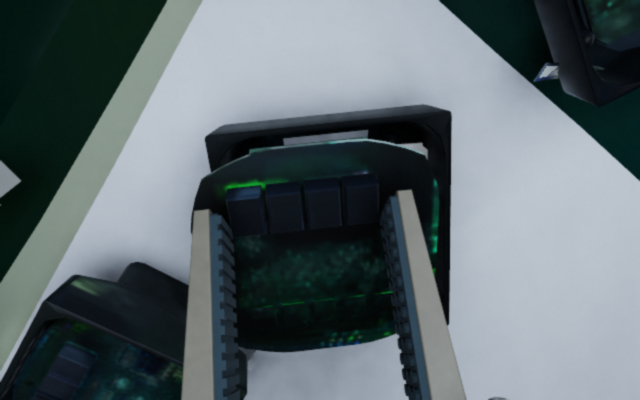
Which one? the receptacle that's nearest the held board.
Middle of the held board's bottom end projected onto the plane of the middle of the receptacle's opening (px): (316, 234)
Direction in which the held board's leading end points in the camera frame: [-0.09, -0.48, 0.87]
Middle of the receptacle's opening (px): (338, 240)
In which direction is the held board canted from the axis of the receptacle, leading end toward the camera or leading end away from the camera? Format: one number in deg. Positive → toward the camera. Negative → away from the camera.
+8
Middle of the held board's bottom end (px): (317, 243)
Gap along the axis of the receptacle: 7.1 mm
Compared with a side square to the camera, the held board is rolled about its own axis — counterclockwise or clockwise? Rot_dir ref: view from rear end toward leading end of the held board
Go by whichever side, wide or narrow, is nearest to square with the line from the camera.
Clockwise
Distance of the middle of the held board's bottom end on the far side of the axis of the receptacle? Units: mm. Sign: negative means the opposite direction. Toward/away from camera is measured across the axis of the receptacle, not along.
-4.0
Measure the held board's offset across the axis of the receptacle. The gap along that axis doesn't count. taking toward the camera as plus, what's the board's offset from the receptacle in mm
+4.0 mm
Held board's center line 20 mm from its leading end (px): (322, 277)
